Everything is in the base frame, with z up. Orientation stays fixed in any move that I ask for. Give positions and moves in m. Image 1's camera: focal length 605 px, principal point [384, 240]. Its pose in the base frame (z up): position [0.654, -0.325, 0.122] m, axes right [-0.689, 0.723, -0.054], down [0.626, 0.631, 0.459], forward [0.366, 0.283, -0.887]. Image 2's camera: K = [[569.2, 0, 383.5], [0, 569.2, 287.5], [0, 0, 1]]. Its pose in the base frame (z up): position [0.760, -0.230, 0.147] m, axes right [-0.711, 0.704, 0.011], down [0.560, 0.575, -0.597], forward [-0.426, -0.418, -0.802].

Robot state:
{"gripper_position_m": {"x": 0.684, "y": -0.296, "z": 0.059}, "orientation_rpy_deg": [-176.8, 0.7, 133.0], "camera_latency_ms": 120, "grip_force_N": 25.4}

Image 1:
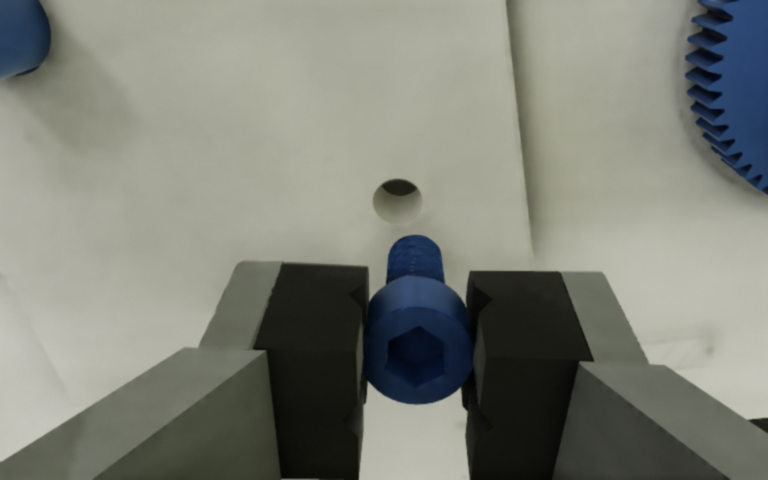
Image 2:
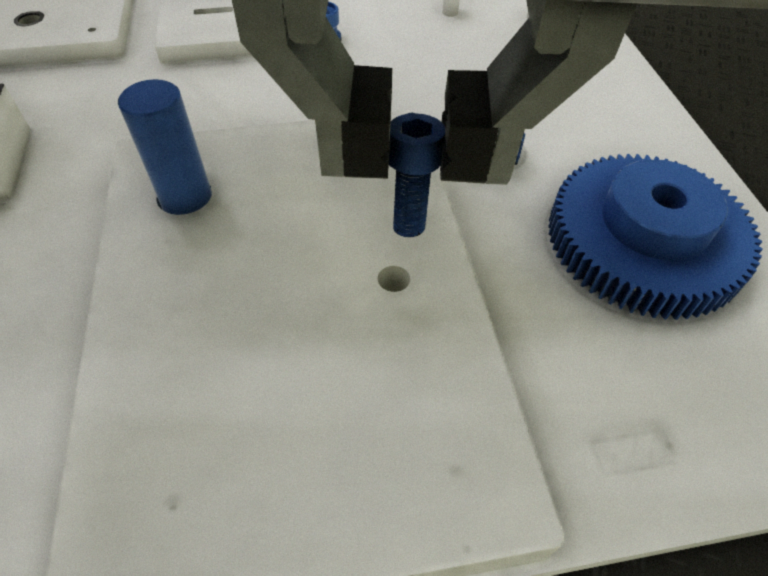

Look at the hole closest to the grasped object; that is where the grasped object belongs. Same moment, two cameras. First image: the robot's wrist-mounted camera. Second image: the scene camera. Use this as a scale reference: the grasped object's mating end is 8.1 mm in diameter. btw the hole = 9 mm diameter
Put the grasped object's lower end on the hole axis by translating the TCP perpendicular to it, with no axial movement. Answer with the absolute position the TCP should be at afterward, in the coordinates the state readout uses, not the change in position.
{"x": 0.686, "y": -0.298, "z": 0.059}

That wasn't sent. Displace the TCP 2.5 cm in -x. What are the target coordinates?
{"x": 0.659, "y": -0.296, "z": 0.059}
